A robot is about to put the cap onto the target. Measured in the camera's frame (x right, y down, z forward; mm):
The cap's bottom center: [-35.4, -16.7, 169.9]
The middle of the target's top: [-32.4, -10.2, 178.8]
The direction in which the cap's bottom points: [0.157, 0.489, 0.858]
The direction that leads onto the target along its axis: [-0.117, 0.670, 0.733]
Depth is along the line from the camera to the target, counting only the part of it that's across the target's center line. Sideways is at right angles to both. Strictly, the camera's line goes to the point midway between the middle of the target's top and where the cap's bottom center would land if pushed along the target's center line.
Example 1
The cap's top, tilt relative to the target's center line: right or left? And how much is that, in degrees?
left, 17.4 degrees
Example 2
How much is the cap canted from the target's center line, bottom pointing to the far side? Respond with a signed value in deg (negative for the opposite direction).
10.6
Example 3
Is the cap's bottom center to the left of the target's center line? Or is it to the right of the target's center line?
left
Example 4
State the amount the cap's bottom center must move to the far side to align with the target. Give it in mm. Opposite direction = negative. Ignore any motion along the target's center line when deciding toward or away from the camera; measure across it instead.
0.5
